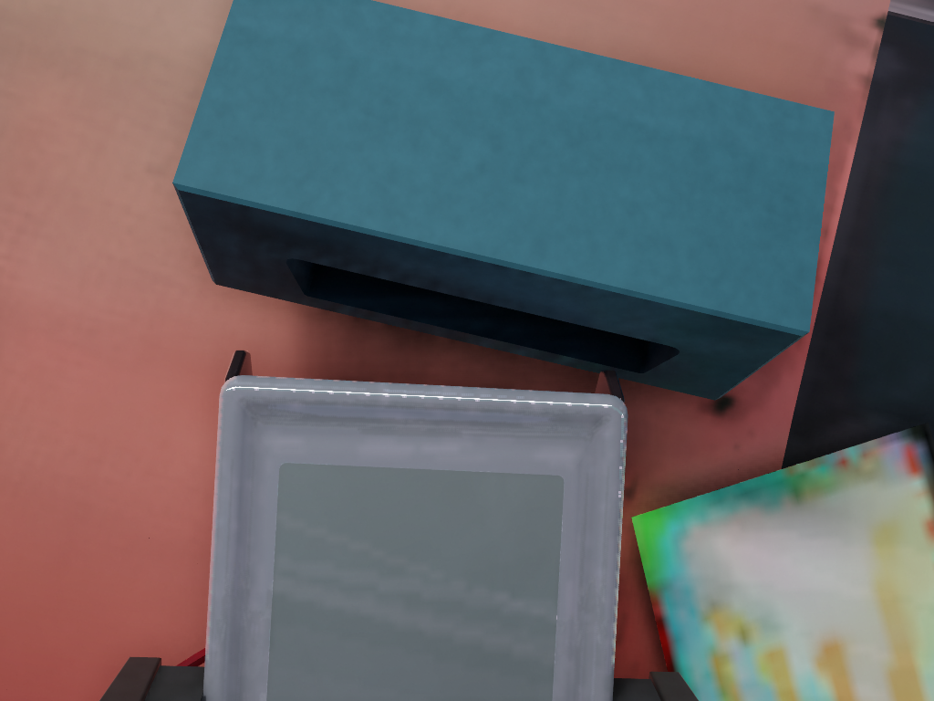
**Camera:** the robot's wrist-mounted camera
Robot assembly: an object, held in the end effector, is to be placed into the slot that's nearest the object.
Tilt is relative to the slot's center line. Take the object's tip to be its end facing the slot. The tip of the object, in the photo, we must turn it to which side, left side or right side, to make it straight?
right
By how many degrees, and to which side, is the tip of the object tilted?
10° to the left
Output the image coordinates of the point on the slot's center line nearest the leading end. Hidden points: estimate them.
(468, 372)
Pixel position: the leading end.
(427, 360)
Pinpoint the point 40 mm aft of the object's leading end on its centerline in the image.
(413, 629)
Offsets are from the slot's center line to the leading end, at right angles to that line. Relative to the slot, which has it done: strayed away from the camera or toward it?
toward
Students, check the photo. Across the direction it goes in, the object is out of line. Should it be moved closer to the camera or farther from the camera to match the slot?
Farther
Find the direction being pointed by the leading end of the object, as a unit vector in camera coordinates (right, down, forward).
[0.05, -1.00, 0.00]
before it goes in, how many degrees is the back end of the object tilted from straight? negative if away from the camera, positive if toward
-17°
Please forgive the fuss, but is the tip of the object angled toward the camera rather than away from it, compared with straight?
Yes
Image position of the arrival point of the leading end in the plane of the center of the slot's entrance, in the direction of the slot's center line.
(440, 307)
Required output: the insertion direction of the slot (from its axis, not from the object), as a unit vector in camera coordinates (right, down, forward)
[0.21, -0.93, 0.30]
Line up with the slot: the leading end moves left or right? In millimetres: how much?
right, 6.2 mm
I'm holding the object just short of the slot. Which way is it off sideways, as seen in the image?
Left.
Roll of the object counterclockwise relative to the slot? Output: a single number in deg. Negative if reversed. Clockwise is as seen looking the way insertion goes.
-1
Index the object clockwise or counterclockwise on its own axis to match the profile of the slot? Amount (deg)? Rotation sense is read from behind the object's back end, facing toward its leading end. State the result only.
counterclockwise, 1°
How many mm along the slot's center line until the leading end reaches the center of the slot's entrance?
8.6 mm
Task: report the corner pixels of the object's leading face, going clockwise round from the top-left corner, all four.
(234, 350), (239, 350), (611, 370), (618, 370)
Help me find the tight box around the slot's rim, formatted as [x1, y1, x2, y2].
[290, 259, 677, 372]
